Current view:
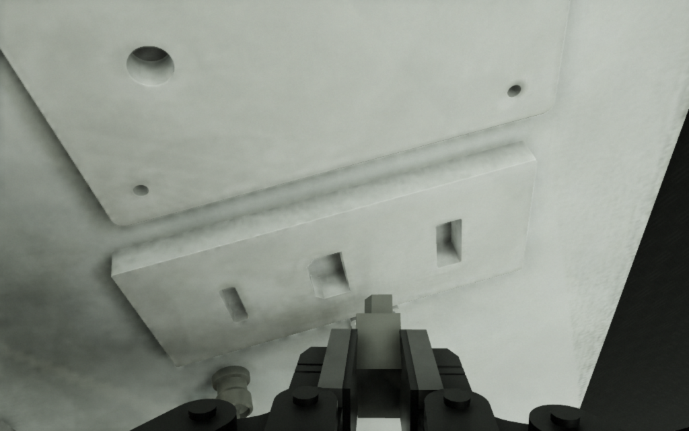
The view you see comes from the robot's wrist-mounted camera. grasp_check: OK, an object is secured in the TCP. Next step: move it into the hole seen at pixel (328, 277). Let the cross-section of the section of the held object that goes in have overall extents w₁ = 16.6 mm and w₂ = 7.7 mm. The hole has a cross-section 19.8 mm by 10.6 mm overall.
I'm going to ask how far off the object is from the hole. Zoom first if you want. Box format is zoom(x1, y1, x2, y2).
zoom(270, 210, 490, 430)
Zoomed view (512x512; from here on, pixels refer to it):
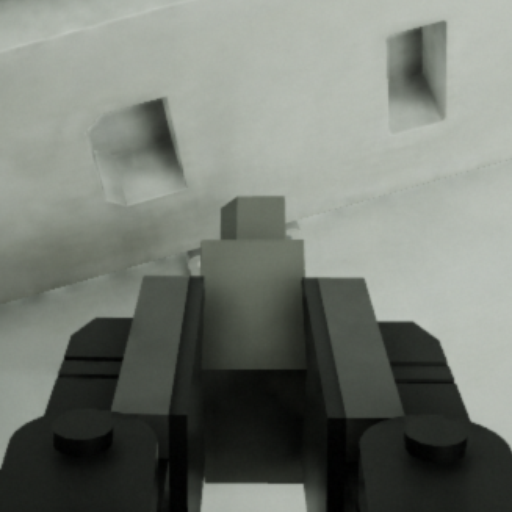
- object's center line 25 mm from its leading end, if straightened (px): x=314, y=425
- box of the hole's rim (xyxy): [88, 101, 186, 204]

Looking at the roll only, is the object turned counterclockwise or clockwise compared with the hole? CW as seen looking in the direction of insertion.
clockwise
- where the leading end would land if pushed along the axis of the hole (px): x=226, y=160
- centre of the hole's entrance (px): x=136, y=156
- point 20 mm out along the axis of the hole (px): x=173, y=289

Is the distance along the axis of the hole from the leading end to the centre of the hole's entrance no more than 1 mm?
no

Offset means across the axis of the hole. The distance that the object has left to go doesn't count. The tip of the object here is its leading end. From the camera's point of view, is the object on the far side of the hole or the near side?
The far side

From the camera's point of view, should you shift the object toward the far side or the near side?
The near side

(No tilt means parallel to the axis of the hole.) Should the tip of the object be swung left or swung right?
It should be swung left.
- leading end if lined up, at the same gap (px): x=160, y=241

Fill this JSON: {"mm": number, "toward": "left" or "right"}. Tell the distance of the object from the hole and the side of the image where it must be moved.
{"mm": 10.8, "toward": "left"}

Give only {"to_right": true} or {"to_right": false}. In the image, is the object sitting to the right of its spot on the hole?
{"to_right": true}

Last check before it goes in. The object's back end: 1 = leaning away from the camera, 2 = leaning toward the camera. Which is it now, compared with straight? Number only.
2

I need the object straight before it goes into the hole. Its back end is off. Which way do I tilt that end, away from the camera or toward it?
Away from the camera.

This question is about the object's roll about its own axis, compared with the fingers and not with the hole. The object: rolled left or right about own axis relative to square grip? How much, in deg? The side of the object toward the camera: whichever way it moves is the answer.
left, 1°
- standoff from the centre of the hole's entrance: 13.1 mm
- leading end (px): x=253, y=242
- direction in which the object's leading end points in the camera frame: [0.04, -0.63, 0.77]
